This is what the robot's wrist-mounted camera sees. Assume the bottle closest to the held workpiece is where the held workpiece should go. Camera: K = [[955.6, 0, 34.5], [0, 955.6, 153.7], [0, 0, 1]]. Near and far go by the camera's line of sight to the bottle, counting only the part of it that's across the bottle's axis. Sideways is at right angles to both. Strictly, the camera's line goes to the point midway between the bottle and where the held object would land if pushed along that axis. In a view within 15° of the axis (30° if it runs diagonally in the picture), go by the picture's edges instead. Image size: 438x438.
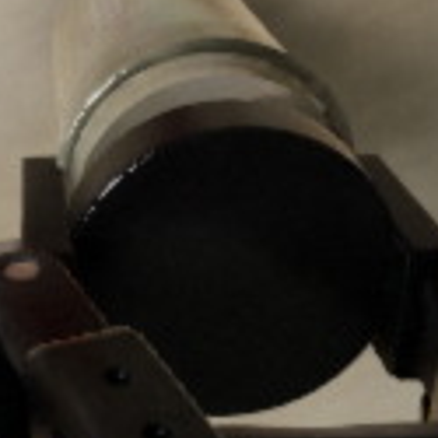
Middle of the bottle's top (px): (215, 208)
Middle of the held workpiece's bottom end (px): (217, 246)
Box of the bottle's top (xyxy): [74, 74, 355, 327]
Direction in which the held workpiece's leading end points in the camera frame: [-0.01, -0.40, 0.92]
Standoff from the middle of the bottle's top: 3.5 mm
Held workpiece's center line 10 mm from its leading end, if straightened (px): (229, 278)
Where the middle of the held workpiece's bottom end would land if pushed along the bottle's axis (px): (213, 235)
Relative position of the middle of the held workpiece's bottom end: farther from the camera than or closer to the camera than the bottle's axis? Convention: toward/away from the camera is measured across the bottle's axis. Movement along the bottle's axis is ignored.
Farther
